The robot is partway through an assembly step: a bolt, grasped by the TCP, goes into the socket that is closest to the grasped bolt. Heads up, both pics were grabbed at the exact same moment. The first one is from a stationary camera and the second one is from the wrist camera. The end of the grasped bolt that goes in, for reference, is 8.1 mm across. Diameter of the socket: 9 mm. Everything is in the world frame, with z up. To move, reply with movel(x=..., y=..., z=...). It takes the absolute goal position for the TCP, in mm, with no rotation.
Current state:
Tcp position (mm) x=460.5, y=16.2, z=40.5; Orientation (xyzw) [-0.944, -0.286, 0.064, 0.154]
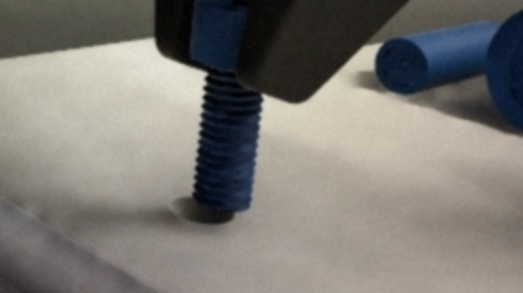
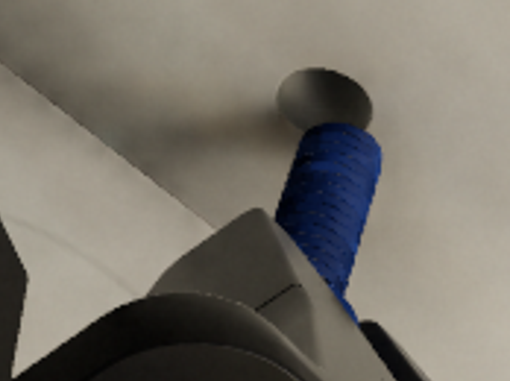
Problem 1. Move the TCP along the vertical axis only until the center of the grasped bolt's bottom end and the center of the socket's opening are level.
movel(x=460.5, y=16.2, z=37.6)

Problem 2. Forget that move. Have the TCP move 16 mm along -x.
movel(x=444.5, y=16.2, z=40.5)
